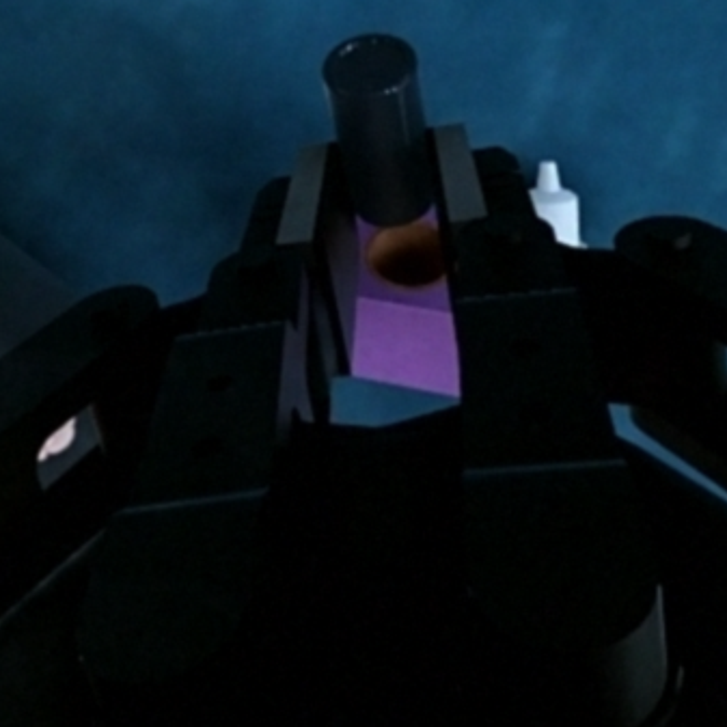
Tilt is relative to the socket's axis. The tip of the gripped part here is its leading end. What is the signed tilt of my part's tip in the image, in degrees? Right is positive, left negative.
6°

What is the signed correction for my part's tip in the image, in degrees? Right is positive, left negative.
-6°

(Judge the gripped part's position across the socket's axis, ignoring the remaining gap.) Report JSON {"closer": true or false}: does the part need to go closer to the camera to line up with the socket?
{"closer": false}

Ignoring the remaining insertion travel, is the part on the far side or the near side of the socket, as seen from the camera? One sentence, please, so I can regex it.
It is on the near side.

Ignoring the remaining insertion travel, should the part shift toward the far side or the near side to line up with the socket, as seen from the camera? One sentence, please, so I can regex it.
It should shift toward the far side.

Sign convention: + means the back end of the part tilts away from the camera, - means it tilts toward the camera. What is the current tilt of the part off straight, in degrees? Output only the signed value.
-4

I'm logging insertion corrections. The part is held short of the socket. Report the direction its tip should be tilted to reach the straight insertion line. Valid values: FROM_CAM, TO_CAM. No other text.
TO_CAM

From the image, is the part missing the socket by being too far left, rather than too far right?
Yes

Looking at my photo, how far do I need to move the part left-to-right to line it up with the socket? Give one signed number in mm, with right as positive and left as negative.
+3.4 mm

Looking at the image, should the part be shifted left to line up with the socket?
No
